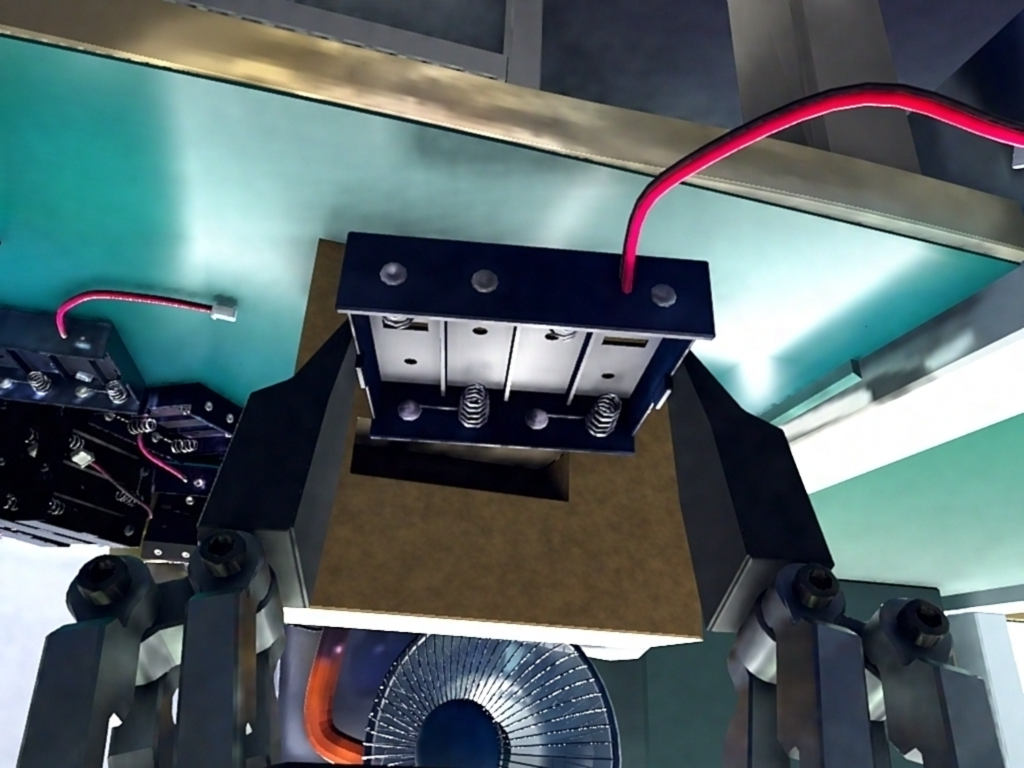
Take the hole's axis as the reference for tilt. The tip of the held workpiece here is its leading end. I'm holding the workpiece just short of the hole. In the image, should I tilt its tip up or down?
Up
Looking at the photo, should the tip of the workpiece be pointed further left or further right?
It should be pointed further left.
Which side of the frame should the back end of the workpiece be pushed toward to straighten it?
Right
